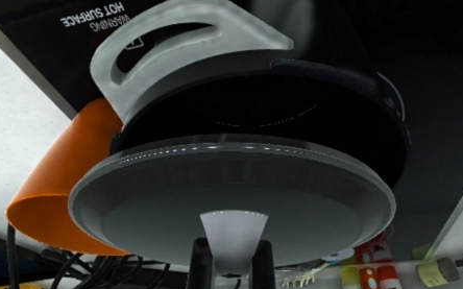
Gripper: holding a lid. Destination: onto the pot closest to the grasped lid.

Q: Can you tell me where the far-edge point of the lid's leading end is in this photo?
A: [237, 256]
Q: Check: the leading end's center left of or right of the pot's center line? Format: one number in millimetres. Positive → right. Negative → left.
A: -10.7
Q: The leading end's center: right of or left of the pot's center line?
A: Left
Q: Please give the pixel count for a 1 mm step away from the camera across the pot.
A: 1.3
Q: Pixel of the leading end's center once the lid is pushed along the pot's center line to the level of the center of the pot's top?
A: [233, 185]
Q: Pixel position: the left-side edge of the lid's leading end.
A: [91, 220]
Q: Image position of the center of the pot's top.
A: [259, 184]
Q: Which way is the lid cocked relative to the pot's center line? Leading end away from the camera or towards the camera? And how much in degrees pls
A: 5 deg towards
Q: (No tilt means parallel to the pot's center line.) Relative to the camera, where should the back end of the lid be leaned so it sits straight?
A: Toward the camera
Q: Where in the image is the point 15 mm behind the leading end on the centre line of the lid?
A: [232, 258]
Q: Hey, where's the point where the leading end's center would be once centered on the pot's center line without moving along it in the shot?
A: [260, 218]
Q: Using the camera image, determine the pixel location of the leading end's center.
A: [232, 218]
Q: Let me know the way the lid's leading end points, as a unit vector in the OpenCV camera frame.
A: [0.00, -0.85, 0.53]
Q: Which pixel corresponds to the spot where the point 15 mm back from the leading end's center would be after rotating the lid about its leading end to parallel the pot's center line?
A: [232, 257]
